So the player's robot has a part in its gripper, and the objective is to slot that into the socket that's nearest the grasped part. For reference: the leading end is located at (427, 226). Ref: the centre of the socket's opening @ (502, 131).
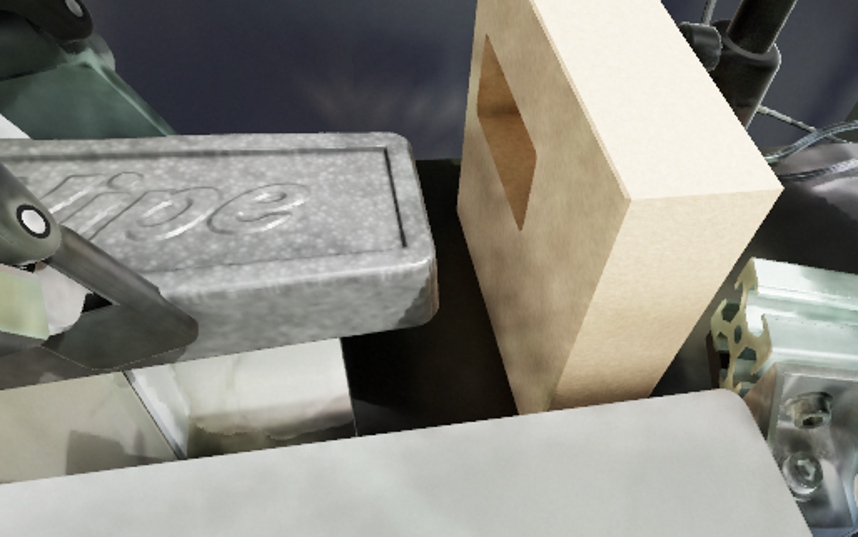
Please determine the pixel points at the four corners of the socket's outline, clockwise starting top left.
(485, 28), (538, 157), (520, 236), (475, 111)
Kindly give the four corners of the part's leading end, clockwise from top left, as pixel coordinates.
(413, 135), (442, 257), (441, 317), (415, 201)
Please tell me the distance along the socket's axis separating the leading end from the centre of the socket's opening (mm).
20.7
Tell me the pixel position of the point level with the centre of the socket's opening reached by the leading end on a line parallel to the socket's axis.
(499, 220)
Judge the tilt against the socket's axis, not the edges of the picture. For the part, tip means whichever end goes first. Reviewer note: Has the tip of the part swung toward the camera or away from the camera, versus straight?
The tip has swung 2° toward the camera.
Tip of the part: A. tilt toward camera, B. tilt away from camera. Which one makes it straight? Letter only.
B
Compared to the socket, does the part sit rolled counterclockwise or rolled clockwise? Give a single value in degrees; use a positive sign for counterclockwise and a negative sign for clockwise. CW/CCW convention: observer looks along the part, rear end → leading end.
0
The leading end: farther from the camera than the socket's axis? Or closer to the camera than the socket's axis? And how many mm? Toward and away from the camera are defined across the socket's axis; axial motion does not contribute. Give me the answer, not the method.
13.2 mm farther
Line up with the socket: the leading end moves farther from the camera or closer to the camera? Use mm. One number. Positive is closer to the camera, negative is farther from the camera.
13.2
